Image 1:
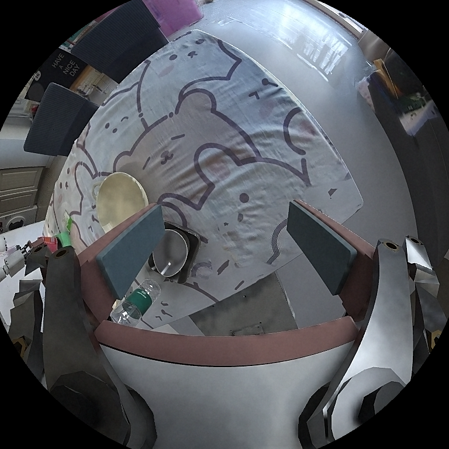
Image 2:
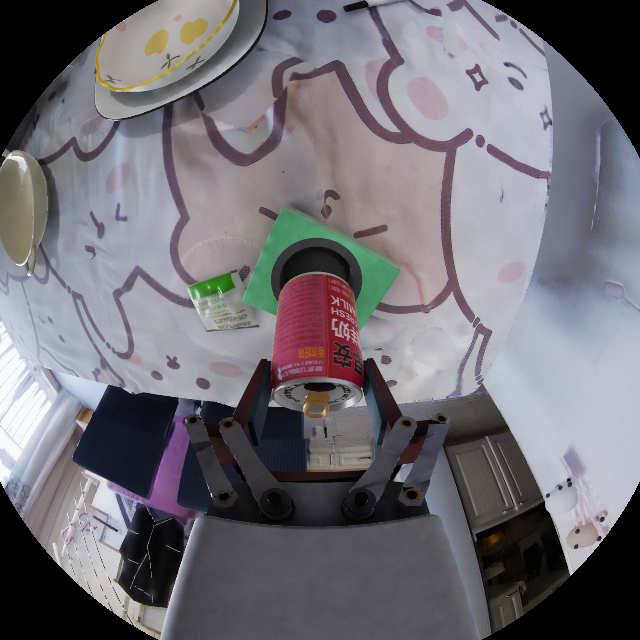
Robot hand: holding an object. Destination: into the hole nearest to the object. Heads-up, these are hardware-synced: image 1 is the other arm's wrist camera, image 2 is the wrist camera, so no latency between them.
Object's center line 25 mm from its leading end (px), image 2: [316, 322]
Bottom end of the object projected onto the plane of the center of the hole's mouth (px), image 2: [316, 293]
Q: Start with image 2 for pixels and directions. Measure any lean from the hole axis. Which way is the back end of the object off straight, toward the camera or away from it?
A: Away from the camera, by 20.4°.
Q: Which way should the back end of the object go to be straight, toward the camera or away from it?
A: Toward the camera, by 20.4°.
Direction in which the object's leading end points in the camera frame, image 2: [-0.01, -0.78, 0.62]
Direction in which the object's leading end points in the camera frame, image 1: [0.34, 0.06, 0.94]
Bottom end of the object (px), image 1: [56, 245]
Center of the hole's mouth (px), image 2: [316, 282]
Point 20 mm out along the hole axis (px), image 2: [316, 292]
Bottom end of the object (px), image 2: [316, 299]
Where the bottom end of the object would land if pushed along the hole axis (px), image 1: [58, 244]
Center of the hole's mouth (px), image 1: [59, 246]
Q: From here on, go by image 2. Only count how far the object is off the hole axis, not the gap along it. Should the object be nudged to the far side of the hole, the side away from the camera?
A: No
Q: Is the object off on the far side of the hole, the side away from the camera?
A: Yes
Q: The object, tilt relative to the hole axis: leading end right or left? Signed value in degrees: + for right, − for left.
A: 0.2
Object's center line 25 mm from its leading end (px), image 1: [50, 245]
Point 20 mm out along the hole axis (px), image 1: [55, 247]
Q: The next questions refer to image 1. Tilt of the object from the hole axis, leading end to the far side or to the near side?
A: Near side
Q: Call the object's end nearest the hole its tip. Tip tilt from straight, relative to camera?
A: 8.5° toward the camera.
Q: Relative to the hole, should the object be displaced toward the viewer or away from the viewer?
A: Toward the viewer
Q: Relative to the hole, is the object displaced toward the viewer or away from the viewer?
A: Away from the viewer
